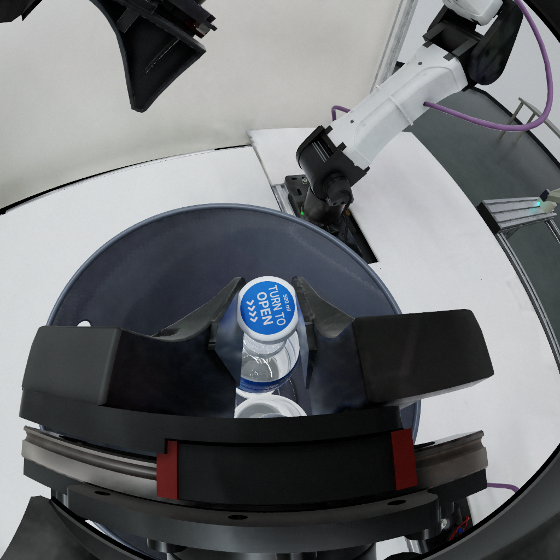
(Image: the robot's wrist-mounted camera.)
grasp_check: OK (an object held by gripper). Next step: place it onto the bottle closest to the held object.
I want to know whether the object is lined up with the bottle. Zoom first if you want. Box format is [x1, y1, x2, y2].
[240, 270, 350, 380]
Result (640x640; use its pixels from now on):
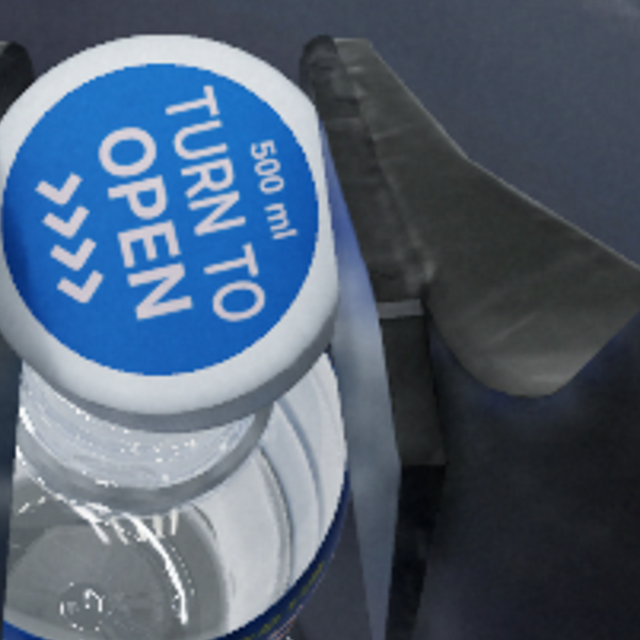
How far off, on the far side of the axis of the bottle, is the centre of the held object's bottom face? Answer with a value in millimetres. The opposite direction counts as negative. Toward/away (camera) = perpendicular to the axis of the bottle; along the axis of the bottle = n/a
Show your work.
Leading end at (172, 253), bottle at (146, 318)
Gap along the axis ≈ 24.3 mm
Pushed straight on, it lands at (152, 340)
Its miss has a component of 20.0 px closer to the camera
Scale that way ≈ 9.41 px/mm
Offset = 20.0 / 9.41 = 2.1 mm
So: -2.1
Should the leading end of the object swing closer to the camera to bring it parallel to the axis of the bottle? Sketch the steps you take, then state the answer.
Leading end at (172, 253)
10 mm back along its center line: (164, 232)
If it were straight, that would be at (182, 209)
The difference has a component of 24.9 px closer to the camera
At about 11.48 px/mm, that's 24.9 / 11.48 = 2.2 mm
Its top leans asin(2.2 / 10) = 13° that way, so its leading end points farther from the camera
So: yes
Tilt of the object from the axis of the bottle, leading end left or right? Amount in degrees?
6 deg right
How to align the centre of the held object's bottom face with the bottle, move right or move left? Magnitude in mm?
1.1 mm left
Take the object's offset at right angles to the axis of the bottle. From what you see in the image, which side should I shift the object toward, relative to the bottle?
The left
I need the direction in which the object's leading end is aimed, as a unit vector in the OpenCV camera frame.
[0.03, 0.29, 0.96]
